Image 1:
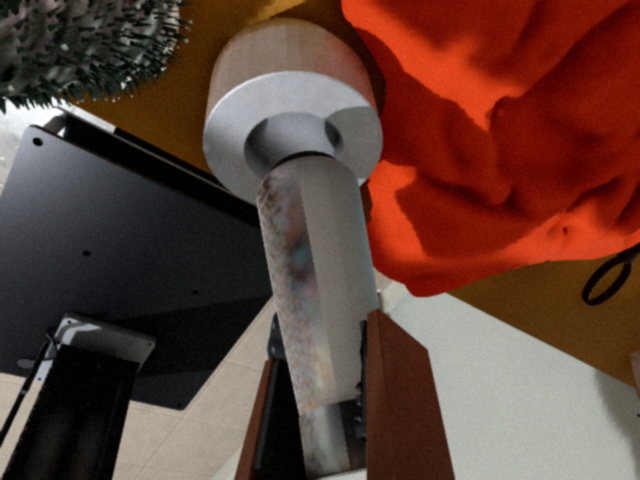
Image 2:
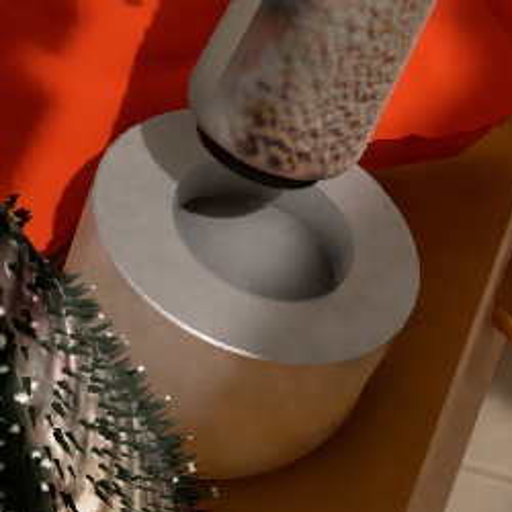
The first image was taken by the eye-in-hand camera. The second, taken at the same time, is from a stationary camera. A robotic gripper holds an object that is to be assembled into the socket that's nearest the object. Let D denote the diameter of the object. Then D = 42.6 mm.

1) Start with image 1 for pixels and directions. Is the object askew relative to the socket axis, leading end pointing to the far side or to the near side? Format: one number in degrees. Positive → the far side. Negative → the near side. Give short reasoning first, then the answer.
If it were straight, the object would be seen about 45° from end-on
It's seen about 51° from end-on
Its back end leans 51 - 45 = 6° to the far side, so its leading end points to the near side
So: -6
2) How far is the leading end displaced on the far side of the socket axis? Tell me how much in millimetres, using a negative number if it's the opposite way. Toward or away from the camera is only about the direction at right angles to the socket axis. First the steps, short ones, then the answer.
Image 1: leading end at (304, 176), socket at (294, 153)
Image 2: leading end at (261, 146), socket at (266, 226)
Let g be the gap along the axis, d the offset away from image 1's camera, and s the offset to the right in image 1
s ≈ 4.0 mm
In image 1 it looks 9.9 mm out along the axis: 0.67 g + 0.74 d - 0.01 s = 9.9
In image 2 it looks -9.4 mm across the axis (right is positive): 0.82 d - 0.57 s = -9.4
Solving: g = 24.4 mm, d = -8.7 mm
So: -8.7
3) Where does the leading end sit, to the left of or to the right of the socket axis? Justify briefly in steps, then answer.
Leading end at (304, 176), socket at (294, 153)
Gap along the axis ≈ 24.3 mm
Pushed straight in, it lands at (302, 138)
Its miss has a component of 8.5 px right
Scale that way ≈ 2.13 px/mm
Offset = 8.5 / 2.13 = 4.0 mm
So: right
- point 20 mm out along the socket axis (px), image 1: (296, 183)
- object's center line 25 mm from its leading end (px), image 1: (313, 225)
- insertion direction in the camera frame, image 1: [-0.07, -0.81, 0.58]
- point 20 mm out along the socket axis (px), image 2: (293, 172)
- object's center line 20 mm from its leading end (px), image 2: (294, 81)
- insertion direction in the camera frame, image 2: [-0.46, 0.60, 0.65]
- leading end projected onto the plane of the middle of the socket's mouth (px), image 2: (230, 214)
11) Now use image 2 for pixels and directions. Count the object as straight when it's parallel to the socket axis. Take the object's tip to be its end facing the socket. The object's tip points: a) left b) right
a
